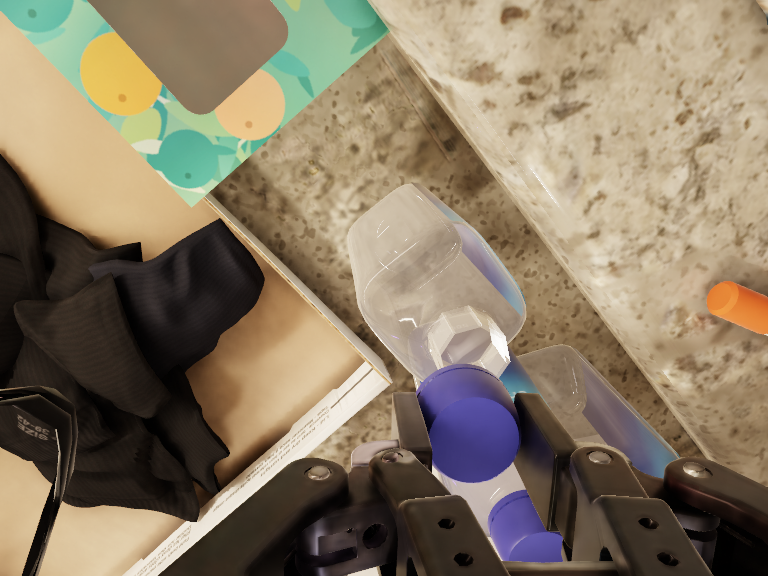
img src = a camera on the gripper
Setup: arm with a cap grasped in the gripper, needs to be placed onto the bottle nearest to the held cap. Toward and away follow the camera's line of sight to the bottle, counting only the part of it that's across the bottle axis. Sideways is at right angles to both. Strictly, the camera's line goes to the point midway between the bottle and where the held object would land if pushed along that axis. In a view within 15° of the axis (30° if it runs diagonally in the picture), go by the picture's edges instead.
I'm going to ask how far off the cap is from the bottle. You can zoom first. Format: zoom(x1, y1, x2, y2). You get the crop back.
zoom(360, 280, 560, 480)
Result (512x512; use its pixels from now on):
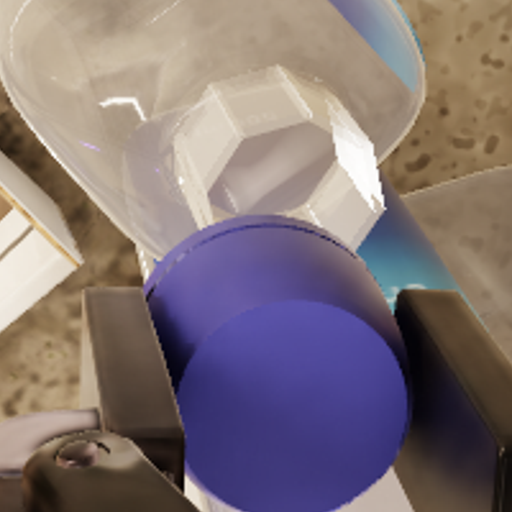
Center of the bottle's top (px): (291, 201)
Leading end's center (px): (257, 336)
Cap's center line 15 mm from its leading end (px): (280, 386)
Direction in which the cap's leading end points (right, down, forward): [-0.04, -0.16, 0.99]

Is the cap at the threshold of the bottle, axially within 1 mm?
No
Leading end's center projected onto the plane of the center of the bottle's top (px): (223, 258)

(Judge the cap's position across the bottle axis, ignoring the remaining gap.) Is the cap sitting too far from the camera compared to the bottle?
Yes

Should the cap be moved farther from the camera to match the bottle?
No

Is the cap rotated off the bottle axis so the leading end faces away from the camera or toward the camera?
Away

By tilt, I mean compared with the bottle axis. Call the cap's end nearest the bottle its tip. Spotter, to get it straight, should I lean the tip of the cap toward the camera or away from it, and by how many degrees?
Toward the camera, 10°

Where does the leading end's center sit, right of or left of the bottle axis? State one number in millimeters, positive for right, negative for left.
-12

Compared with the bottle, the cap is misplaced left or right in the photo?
Left
